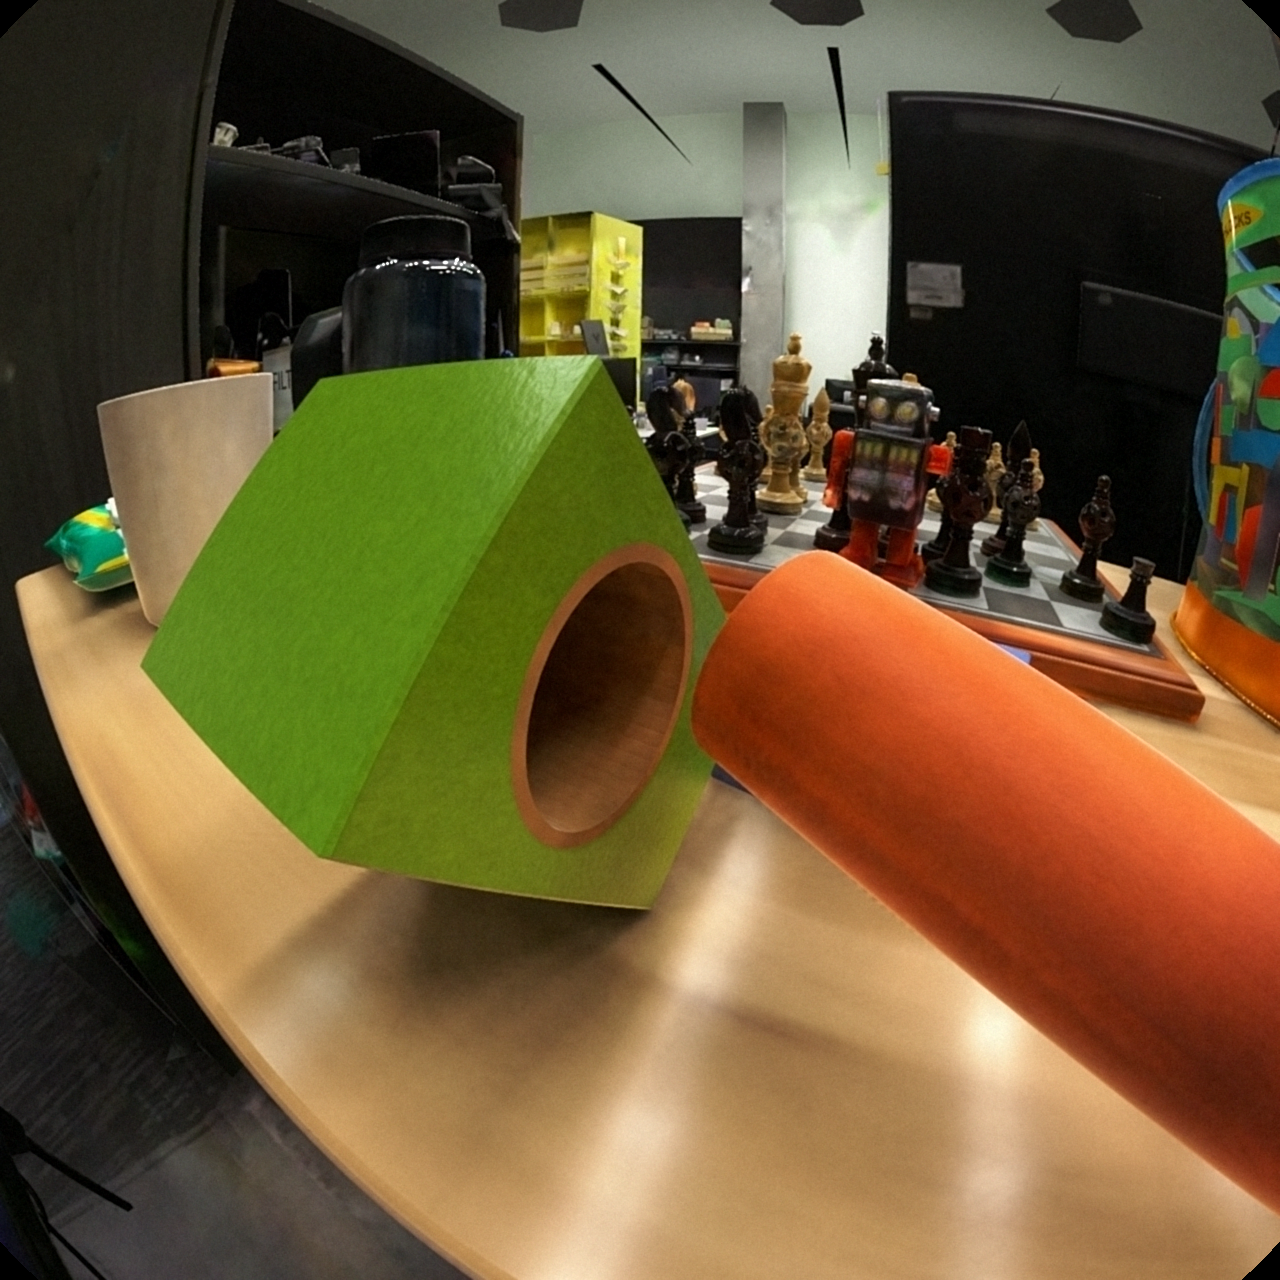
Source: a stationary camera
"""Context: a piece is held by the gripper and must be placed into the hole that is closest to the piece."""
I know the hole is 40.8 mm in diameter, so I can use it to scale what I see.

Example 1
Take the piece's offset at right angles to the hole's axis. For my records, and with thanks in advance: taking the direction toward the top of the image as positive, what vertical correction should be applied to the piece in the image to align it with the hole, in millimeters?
-13 mm
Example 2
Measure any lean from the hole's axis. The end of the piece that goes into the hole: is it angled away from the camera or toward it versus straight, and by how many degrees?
Away from the camera, 12°
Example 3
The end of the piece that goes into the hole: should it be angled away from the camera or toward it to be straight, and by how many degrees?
Toward the camera, 12°
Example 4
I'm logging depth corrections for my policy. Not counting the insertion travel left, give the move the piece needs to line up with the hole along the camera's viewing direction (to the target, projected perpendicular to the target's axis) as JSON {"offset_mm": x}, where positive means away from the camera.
{"offset_mm": -15}
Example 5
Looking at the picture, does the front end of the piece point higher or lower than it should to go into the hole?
higher
